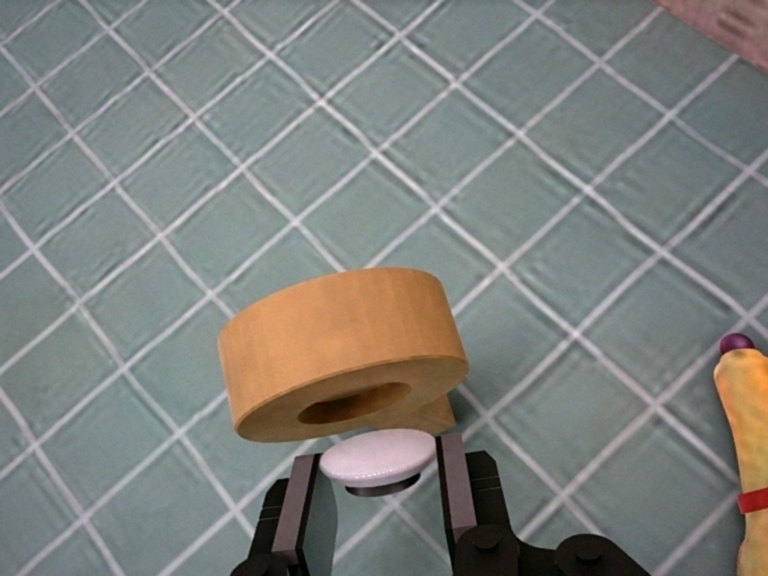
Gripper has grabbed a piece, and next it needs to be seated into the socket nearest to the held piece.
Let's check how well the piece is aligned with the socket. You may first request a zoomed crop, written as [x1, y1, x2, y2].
[230, 280, 520, 570]
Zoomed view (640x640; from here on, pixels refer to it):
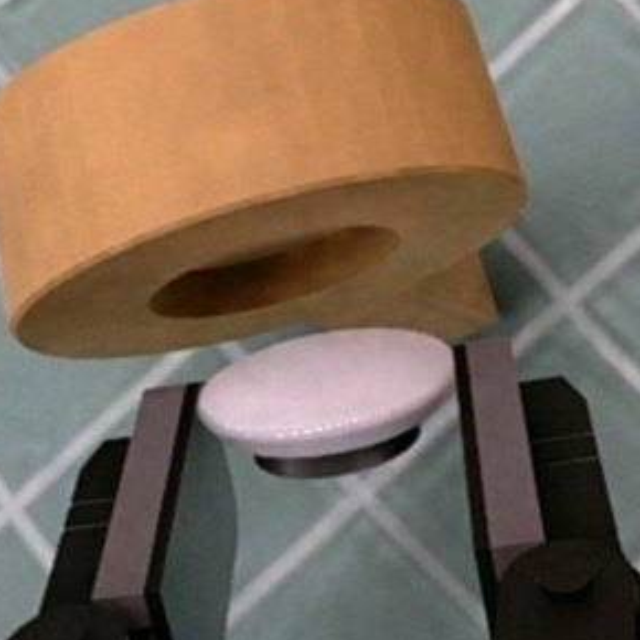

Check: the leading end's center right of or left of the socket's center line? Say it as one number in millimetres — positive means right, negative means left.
2.8

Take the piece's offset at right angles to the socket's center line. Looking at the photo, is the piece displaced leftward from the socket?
No

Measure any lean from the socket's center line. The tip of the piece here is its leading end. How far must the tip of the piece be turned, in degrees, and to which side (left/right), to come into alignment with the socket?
5 degrees, left

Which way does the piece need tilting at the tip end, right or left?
Left

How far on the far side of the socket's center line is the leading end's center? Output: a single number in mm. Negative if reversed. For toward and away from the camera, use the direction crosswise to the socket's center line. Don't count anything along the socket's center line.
-10.8

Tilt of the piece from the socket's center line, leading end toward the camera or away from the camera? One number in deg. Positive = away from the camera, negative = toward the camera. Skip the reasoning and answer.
-30

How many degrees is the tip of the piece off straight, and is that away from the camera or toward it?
30°, toward the camera

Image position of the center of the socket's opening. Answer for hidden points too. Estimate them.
x=276, y=274

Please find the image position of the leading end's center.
x=321, y=350

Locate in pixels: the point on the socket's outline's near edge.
x=266, y=241

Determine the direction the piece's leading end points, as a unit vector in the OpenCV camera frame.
[-0.17, -0.98, -0.13]

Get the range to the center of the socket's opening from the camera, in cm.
19.6 cm

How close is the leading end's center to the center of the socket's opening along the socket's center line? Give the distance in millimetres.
12.5 mm

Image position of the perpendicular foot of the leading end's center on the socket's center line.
x=302, y=374

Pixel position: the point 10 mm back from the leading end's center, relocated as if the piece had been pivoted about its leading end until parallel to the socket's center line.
x=345, y=438

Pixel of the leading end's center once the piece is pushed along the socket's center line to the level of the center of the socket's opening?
x=293, y=246
